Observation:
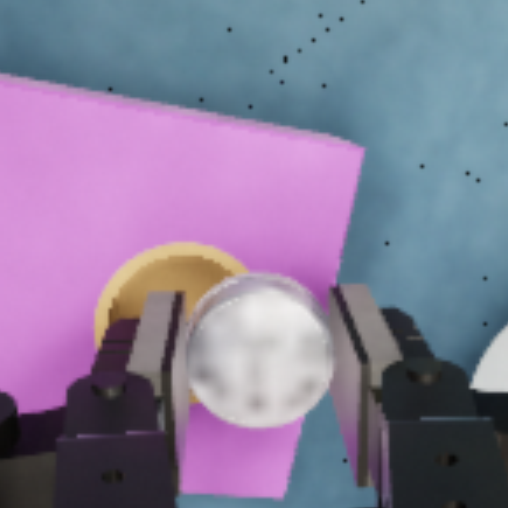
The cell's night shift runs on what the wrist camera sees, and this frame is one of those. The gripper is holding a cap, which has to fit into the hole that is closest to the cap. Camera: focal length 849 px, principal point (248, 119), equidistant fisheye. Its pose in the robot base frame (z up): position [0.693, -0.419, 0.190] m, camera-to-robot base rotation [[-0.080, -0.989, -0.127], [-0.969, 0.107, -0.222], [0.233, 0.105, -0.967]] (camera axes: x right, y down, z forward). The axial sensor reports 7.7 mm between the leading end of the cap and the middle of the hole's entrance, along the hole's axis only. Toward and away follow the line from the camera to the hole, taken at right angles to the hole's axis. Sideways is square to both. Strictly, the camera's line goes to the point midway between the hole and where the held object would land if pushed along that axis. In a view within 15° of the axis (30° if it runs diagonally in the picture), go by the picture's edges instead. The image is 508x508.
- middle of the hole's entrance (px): (181, 326)
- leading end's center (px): (258, 341)
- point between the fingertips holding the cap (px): (259, 350)
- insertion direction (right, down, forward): [-0.23, -0.11, 0.97]
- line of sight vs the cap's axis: 19°
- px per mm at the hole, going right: 5.1
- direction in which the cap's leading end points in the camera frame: [-0.02, -0.07, 1.00]
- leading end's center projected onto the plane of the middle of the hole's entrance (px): (248, 327)
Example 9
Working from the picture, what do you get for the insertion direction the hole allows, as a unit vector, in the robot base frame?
[0.00, 0.00, -1.00]
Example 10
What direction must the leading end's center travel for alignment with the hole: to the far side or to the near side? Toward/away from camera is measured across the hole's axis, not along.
near side
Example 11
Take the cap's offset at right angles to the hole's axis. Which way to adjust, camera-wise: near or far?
Near.
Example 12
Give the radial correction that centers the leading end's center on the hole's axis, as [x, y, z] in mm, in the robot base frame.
[2.4, 13.4, 0.0]
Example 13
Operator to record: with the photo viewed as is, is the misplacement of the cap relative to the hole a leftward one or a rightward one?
Rightward
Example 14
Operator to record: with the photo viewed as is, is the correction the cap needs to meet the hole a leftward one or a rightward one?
Leftward
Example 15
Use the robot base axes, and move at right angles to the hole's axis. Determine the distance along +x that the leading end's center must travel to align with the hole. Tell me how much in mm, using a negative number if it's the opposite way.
2
